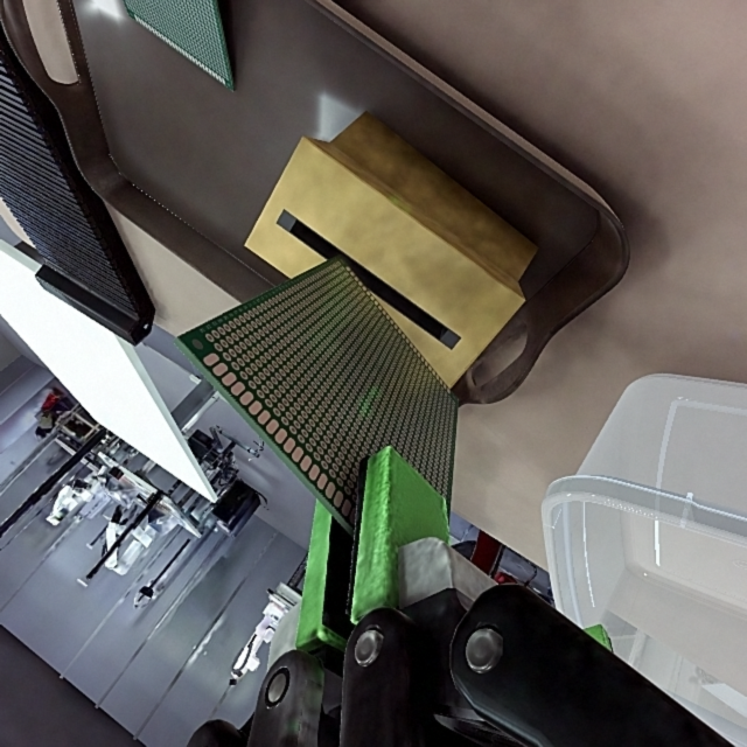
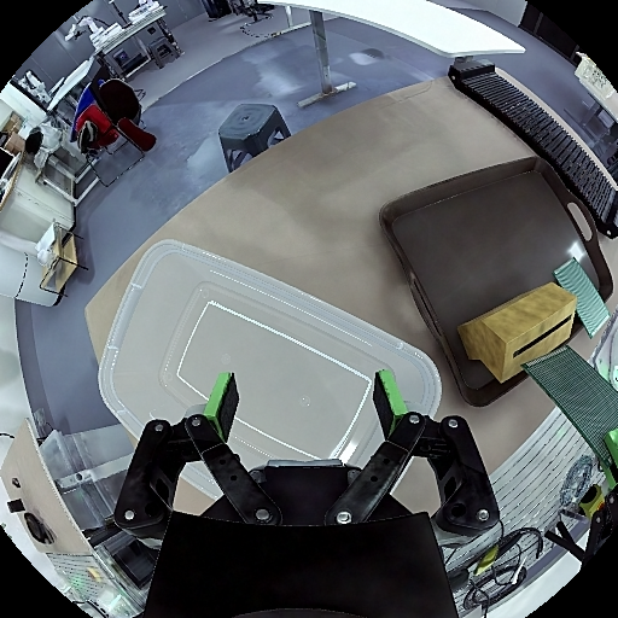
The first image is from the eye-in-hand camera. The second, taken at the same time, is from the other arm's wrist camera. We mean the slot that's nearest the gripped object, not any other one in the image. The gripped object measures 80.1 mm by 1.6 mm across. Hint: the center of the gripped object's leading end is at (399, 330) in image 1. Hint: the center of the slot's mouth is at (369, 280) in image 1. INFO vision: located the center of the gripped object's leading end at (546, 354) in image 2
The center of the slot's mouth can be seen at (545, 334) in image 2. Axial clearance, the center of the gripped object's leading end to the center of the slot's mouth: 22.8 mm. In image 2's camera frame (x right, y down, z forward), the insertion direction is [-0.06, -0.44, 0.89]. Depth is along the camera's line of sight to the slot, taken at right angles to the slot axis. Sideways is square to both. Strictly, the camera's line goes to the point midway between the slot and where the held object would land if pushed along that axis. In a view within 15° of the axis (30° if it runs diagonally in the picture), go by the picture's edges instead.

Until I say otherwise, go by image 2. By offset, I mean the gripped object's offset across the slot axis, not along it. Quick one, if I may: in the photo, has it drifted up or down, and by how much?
Down, 14.6 mm
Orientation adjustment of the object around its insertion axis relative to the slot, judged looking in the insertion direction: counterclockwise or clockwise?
counterclockwise
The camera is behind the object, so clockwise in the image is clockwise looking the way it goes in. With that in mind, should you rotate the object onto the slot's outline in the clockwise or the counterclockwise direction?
Rotate it in the counterclockwise direction.
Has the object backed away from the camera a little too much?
No
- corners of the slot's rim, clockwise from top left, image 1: (296, 219), (448, 329), (439, 340), (289, 231)
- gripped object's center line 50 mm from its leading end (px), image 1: (378, 371)
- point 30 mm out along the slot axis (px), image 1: (354, 295)
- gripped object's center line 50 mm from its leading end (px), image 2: (580, 387)
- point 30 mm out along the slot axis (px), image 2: (564, 350)
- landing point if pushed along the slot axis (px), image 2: (531, 341)
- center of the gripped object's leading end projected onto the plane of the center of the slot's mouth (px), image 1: (406, 316)
